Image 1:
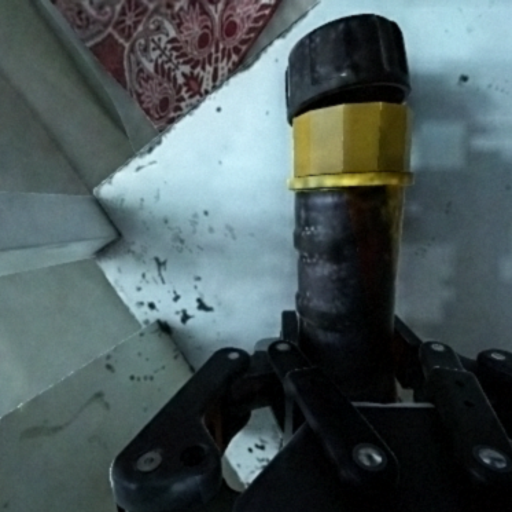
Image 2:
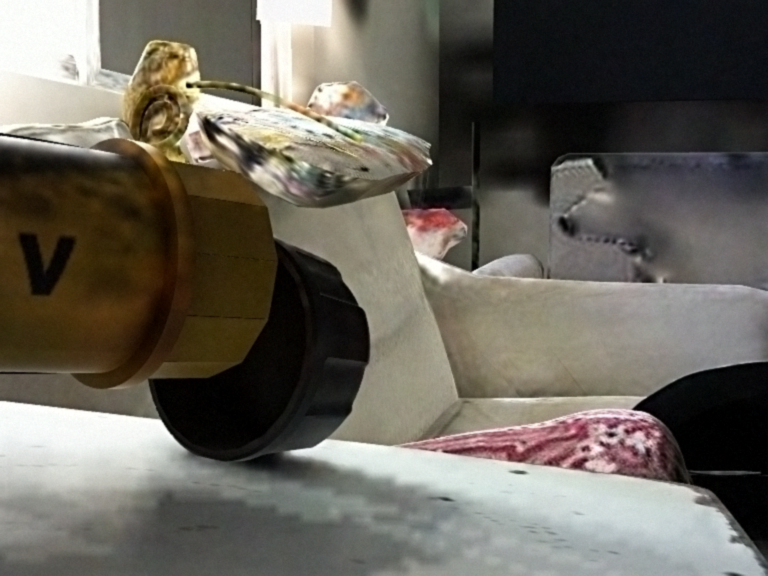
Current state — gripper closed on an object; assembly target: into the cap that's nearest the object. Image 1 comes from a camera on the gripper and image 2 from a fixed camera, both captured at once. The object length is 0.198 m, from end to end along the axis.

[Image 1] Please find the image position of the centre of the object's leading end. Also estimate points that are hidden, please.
[349, 118]

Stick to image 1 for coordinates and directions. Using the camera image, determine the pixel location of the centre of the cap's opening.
[346, 111]

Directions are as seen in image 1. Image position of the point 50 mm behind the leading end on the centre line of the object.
[346, 245]

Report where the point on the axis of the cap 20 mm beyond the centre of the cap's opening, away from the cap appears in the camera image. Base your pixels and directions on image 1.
[351, 158]

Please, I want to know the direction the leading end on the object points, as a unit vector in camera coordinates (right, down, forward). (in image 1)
[-0.04, -0.97, -0.25]

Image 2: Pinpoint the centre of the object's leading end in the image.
[208, 271]

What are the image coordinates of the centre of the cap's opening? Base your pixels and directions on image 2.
[223, 343]

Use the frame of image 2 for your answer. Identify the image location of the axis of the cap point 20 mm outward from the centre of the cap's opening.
[156, 334]

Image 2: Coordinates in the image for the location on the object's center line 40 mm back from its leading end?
[37, 257]

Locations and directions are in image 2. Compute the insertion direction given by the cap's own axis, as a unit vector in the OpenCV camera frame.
[0.57, 0.14, 0.81]

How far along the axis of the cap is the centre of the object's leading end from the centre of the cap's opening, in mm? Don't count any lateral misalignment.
8 mm

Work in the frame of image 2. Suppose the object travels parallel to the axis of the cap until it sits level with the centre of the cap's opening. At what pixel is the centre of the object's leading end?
[232, 277]

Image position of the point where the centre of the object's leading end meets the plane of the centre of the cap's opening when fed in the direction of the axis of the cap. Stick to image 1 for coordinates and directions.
[347, 98]

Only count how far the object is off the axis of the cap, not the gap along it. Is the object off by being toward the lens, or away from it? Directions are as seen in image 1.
Toward the lens, 15 mm.

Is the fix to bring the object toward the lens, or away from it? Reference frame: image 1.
Away from the lens, 15 mm.

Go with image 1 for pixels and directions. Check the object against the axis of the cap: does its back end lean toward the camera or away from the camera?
Away

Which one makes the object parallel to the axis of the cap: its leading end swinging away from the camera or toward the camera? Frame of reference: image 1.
Away

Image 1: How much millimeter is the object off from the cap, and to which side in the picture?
1 mm to the right

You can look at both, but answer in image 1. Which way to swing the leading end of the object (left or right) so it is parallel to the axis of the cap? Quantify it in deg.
Left, 8 degrees

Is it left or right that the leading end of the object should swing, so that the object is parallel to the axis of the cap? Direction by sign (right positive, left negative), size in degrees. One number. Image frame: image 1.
-8
